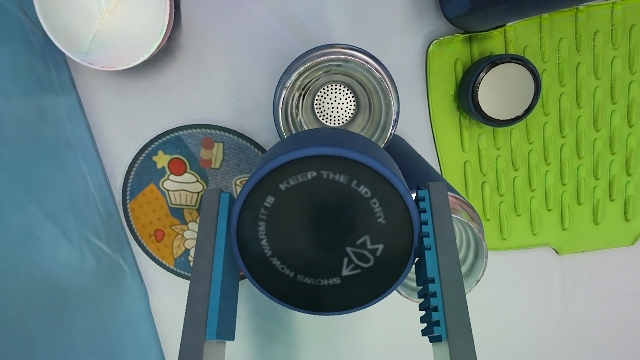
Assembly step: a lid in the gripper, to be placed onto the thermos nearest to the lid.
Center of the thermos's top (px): [336, 115]
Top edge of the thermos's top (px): [337, 54]
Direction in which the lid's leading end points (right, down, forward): [0.04, -0.35, 0.94]
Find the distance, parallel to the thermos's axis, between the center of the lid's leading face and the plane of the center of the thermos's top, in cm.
Hard to tell from nearly end-on: roughly 1.80 to 3.60 cm. A look from the side would settle it.
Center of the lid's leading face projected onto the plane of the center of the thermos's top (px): [327, 183]
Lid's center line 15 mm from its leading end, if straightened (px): [326, 219]
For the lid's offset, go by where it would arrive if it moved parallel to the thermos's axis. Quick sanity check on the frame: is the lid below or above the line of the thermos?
Below
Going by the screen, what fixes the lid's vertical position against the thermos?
Bring it higher
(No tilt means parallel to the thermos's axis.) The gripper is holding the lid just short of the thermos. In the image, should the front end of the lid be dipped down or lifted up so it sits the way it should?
down
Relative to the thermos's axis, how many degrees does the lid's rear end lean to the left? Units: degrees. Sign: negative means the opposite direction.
0.9
